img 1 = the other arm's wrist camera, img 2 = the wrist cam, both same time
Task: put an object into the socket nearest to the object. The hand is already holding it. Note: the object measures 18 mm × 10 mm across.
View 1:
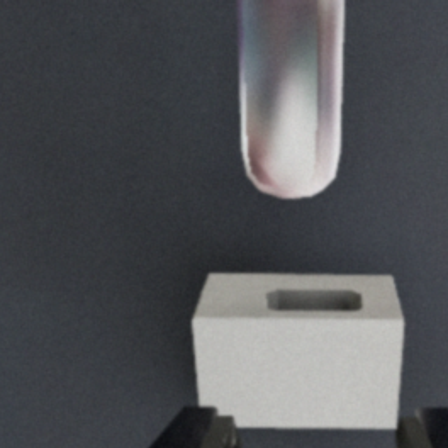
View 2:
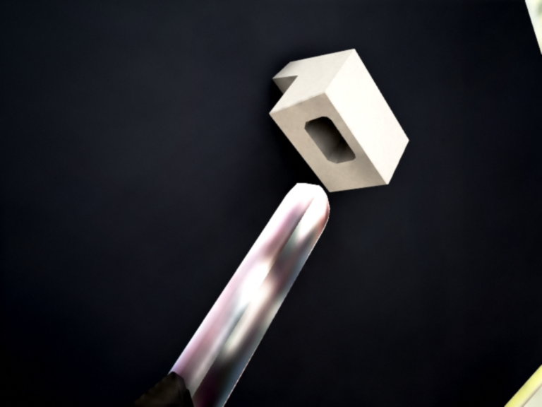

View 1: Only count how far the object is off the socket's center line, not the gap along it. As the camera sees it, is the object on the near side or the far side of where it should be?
the near side

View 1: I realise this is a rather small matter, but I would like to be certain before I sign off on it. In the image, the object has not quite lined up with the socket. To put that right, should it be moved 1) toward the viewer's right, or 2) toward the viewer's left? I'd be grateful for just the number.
1

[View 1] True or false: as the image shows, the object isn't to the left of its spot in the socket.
False
